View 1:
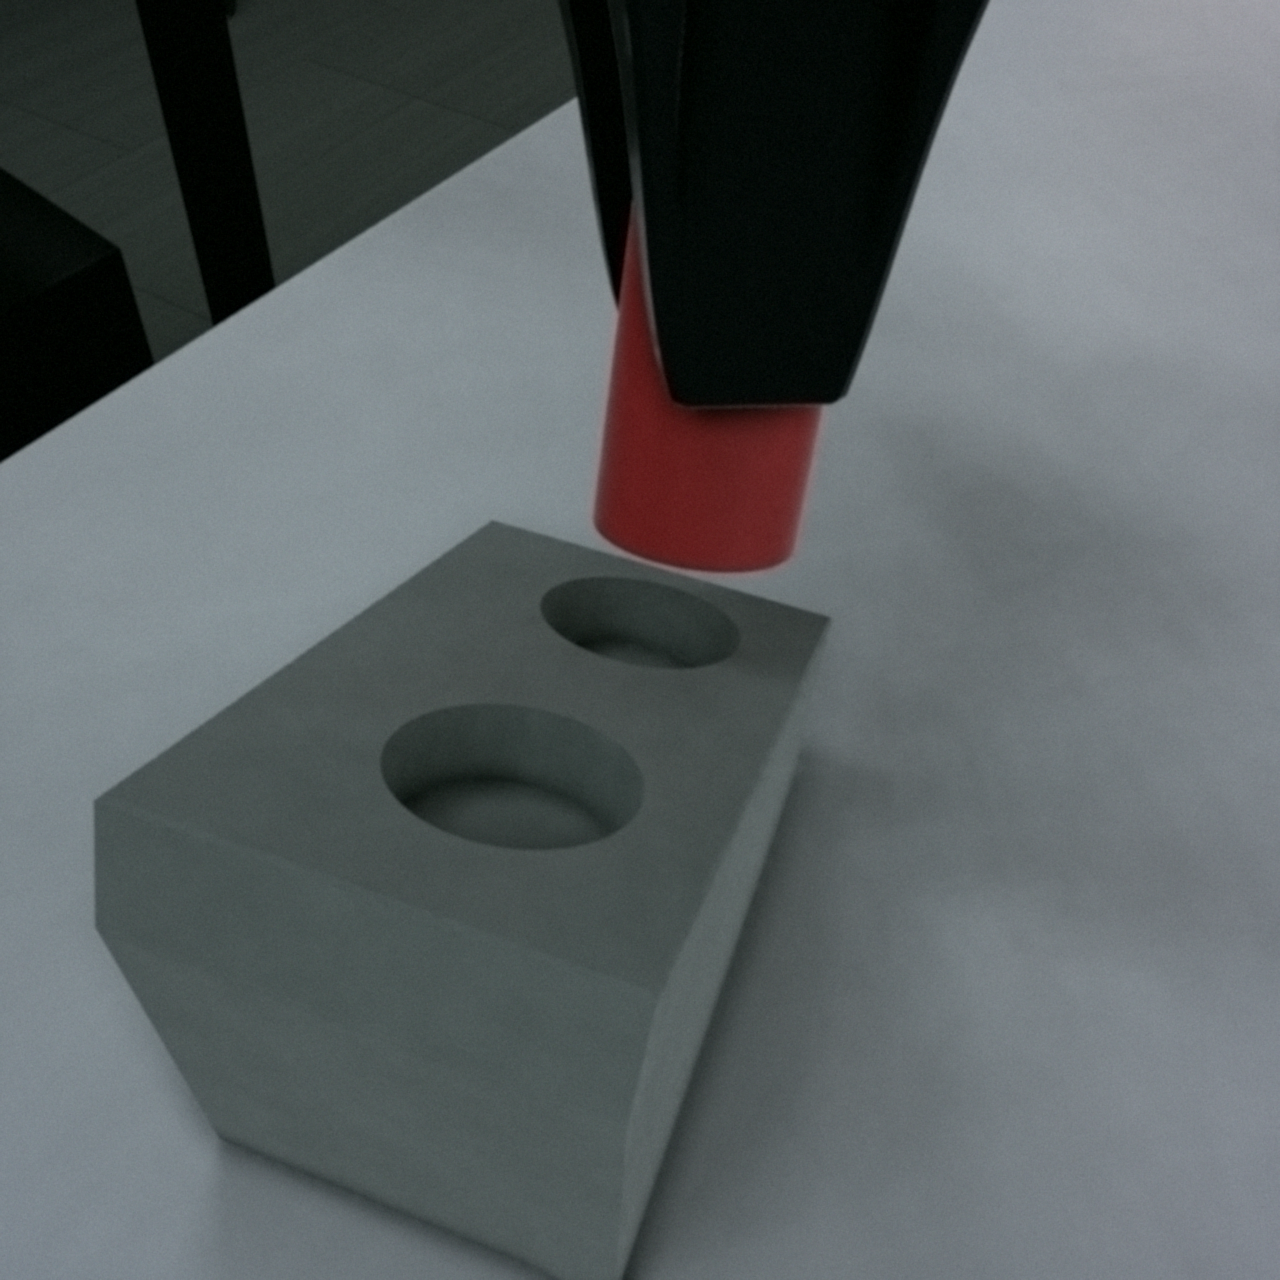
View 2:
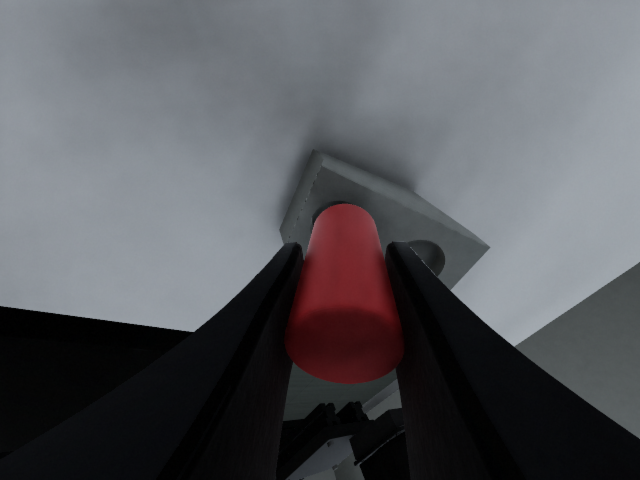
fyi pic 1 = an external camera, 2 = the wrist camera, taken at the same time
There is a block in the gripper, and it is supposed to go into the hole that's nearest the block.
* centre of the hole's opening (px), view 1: [641, 619]
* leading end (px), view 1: [693, 535]
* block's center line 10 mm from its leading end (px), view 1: [704, 464]
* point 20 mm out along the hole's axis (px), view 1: [667, 487]
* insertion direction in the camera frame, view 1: [-0.18, 0.89, 0.43]
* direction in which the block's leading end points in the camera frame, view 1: [-0.13, 0.90, 0.42]
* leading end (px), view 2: [344, 232]
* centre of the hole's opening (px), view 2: [338, 228]
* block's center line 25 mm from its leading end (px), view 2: [343, 265]
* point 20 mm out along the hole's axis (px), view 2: [337, 246]
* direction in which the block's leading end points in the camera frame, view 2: [0.10, -0.48, 0.87]
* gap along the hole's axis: 14.7 mm
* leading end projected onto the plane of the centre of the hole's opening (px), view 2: [343, 220]
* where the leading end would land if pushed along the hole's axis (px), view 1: [673, 631]
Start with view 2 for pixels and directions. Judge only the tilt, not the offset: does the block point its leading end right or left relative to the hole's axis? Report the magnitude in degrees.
1.3 degrees right
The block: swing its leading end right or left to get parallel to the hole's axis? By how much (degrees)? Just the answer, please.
1.3 degrees left
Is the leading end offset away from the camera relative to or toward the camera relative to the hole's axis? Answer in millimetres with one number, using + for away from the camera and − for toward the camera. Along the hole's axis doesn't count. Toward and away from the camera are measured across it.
-4.1
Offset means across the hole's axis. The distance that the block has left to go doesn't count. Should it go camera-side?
No.
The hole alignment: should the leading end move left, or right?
left
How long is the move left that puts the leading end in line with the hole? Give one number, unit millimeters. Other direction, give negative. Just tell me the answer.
2.9
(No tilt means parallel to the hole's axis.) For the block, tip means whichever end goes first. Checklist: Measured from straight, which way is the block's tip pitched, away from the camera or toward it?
The tip is pitched 2.3° toward the camera.
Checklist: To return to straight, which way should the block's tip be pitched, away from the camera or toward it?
The tip should be pitched 2.3° away from the camera.
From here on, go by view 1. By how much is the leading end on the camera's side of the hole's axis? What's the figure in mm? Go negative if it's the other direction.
1.6
